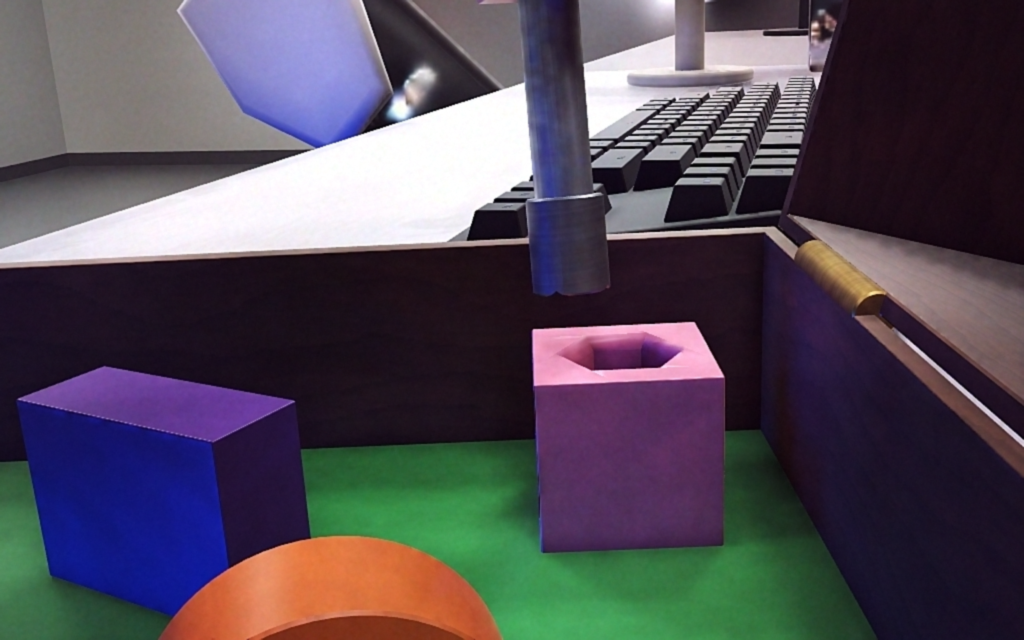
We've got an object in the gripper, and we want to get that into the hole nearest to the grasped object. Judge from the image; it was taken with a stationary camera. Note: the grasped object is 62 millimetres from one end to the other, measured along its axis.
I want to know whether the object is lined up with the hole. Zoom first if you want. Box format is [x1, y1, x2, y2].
[290, 0, 840, 550]
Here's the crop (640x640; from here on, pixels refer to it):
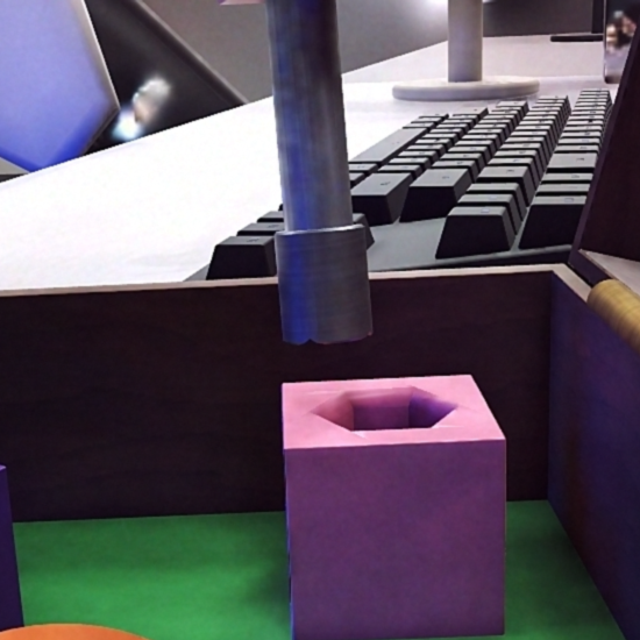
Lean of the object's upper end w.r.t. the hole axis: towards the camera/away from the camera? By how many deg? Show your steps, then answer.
If it were straight, the object would be seen about 75° from end-on
It's seen about 83° from end-on
Its upper end leans 83 - 75 = 8° away from the camera, so its lower end points towards the camera
Final answer: away, 8°
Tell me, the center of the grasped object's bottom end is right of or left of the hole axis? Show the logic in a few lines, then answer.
Lower end at (328, 338), hole at (384, 408)
Gap along the axis ≈ 8.6 mm
Pushed straight in, it lands at (330, 403)
Its miss has a component of 53.8 px left
Scale that way ≈ 7.86 px/mm
Offset = 53.8 / 7.86 = 6.8 mm
Final answer: left
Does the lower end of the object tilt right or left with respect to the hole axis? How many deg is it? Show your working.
Lower end at (328, 338)
30 mm back along its center line: (308, 98)
If it were straight, that would be at (319, 97)
The difference has a component of 12.5 px left
At about 8.22 px/mm, that's 12.5 / 8.22 = 1.5 mm
Its upper end leans asin(1.5 / 30) = 3° that way, so its lower end points right
Final answer: right, 3°
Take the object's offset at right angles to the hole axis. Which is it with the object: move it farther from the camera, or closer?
Move it closer to the camera, 2.7 mm.
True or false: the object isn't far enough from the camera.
False
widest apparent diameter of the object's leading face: 90 px
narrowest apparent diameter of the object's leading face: 10 px
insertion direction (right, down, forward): [0.05, 0.96, 0.28]
